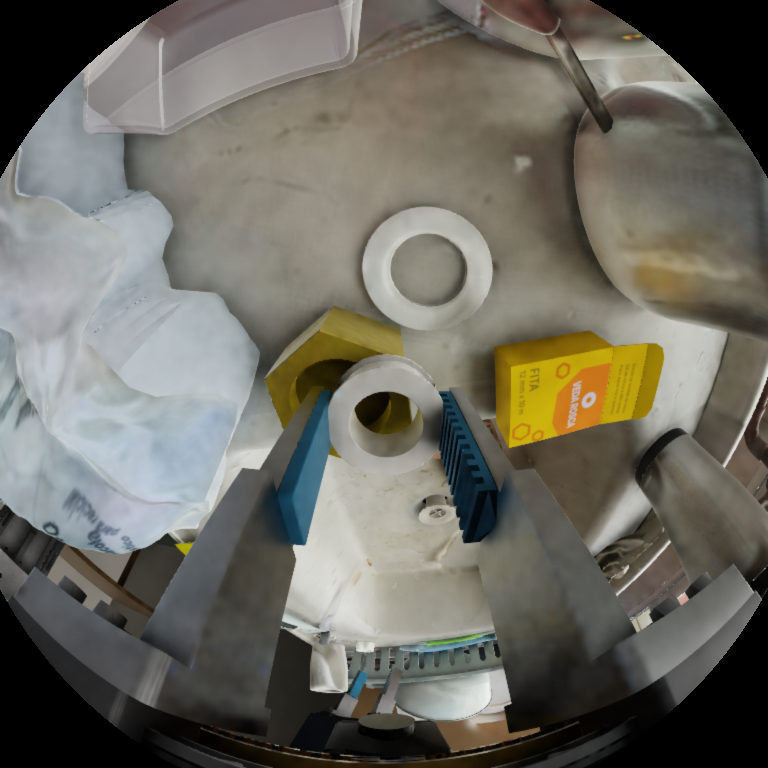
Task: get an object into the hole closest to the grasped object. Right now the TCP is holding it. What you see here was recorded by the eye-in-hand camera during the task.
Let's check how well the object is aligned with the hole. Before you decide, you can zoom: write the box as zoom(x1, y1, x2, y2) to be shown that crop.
zoom(240, 170, 600, 530)
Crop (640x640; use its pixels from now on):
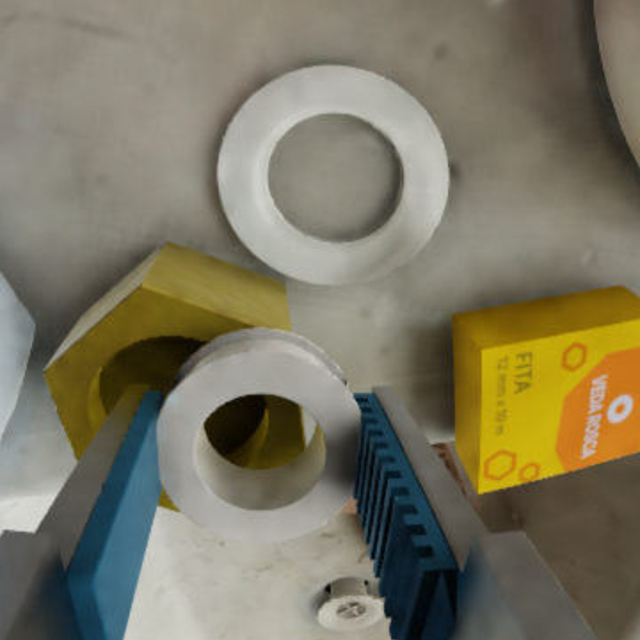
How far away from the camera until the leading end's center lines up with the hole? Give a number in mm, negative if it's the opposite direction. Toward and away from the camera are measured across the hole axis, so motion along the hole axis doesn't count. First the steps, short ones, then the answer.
Leading end at (259, 419), hole at (176, 419)
Gap along the axis ≈ 4.0 mm
Pushed straight in, it lands at (259, 408)
Its miss has a component of 20.7 px toward the camera
Scale that way ≈ 4.12 px/mm
Offset = 20.7 / 4.12 = 5.0 mm
=> 5.0
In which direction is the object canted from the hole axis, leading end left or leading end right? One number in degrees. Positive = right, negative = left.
1
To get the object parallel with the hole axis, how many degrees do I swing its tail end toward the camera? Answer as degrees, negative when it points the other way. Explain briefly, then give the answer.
If it were straight, the object would be seen about 34° from end-on
It's seen about 23° from end-on
Its tail end leans 34 - 23 = 11° toward the camera, so its leading end points away from the camera
=> -11
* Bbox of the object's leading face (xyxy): [166, 327, 353, 499]
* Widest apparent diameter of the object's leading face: 187 px
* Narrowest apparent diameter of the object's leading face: 171 px
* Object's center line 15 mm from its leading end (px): (260, 454)
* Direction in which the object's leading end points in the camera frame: [0.00, -0.33, 0.95]
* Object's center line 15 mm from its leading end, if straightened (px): (260, 468)
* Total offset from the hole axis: 17.3 mm
